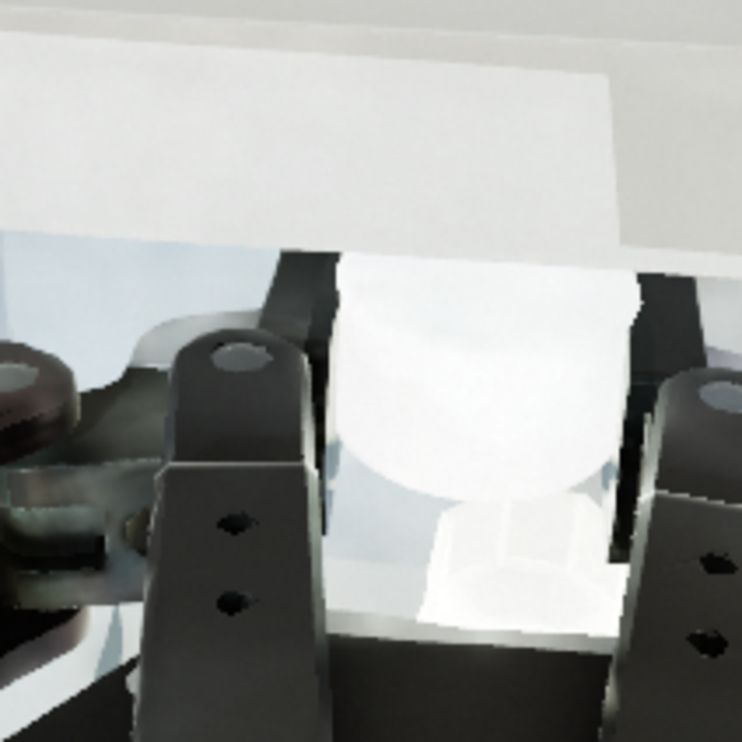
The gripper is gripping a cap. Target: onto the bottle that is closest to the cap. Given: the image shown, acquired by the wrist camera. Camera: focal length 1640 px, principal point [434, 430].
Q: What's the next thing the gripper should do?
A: Swing the cap's upper end 6° nearer to the camera, pivoting on its lower end. Move the cap 8.4 mm to the right and 3.1 mm further from the camera. Then slide it straight on.
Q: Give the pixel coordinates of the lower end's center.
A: [475, 411]
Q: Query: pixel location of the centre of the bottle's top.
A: [534, 557]
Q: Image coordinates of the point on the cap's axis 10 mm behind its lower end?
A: [483, 330]
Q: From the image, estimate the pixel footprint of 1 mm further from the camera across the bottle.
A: 6.3
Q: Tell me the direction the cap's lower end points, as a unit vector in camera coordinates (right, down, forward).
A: [-0.07, 0.81, 0.59]
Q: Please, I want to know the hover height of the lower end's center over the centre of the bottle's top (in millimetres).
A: 23.7 mm
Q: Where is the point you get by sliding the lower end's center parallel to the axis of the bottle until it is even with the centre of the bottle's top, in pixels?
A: [459, 567]
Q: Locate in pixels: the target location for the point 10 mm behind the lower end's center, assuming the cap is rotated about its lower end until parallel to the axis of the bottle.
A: [483, 336]
